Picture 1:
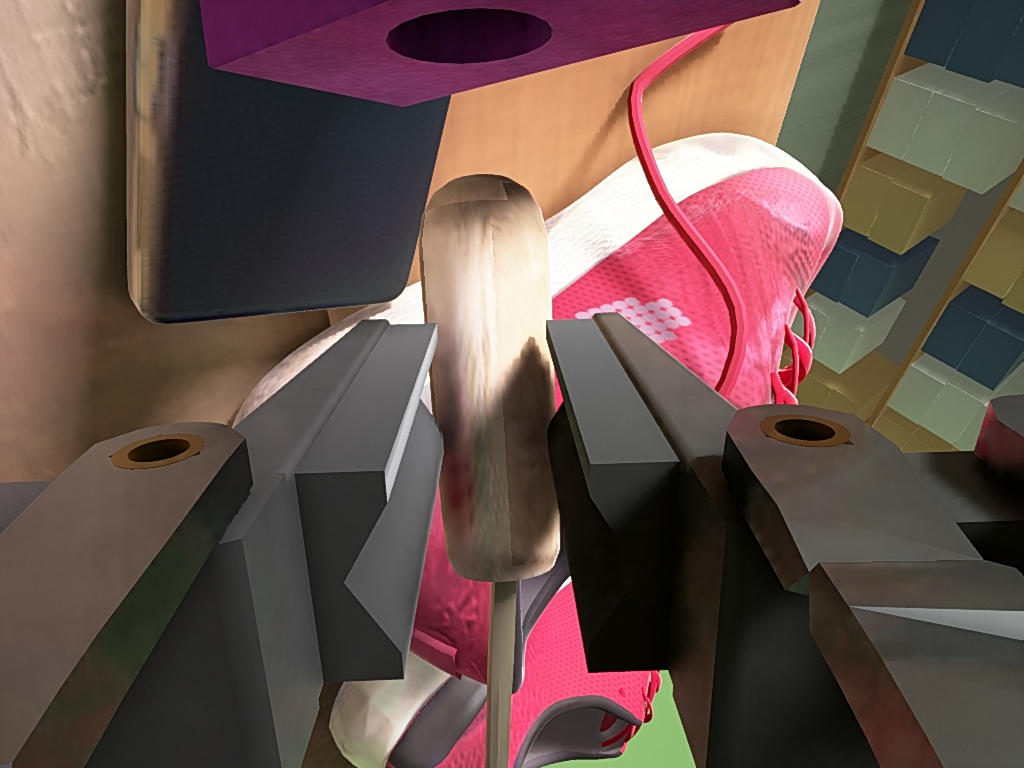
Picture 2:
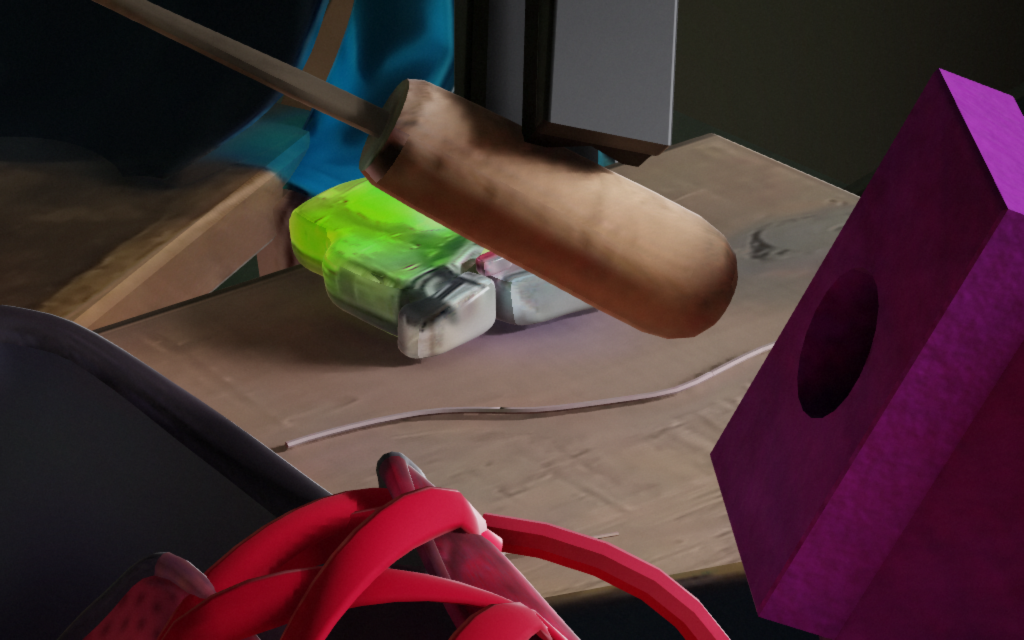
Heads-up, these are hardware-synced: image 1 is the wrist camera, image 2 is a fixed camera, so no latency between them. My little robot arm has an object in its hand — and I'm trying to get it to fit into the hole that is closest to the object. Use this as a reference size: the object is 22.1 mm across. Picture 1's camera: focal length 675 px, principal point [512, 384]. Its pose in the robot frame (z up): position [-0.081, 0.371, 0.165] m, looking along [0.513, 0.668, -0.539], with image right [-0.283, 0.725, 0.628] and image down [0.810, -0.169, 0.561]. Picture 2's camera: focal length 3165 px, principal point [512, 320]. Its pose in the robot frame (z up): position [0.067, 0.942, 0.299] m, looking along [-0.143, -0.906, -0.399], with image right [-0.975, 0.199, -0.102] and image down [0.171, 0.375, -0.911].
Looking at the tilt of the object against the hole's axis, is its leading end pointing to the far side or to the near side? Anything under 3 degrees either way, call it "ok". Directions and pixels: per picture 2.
Near side
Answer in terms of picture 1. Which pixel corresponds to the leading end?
[479, 179]
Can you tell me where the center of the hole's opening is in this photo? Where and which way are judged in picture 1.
[469, 39]
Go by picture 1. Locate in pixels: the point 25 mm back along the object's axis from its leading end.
[488, 324]
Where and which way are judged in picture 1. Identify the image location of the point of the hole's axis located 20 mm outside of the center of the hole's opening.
[478, 163]
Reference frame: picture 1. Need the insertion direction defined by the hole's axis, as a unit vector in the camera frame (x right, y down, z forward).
[-0.06, -0.98, -0.18]
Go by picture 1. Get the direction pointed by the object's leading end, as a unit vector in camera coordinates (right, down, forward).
[-0.06, -1.00, -0.03]
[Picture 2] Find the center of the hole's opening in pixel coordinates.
[837, 342]
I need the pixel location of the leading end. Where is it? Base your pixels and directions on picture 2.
[723, 301]
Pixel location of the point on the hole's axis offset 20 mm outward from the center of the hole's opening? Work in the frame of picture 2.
[737, 308]
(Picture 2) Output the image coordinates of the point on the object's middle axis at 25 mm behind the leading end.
[600, 237]
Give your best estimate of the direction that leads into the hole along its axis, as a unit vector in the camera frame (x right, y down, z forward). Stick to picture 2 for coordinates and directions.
[0.90, 0.30, 0.32]
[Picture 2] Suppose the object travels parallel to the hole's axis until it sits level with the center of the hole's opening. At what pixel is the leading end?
[837, 340]
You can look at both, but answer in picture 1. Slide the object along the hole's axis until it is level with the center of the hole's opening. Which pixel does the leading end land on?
[469, 38]
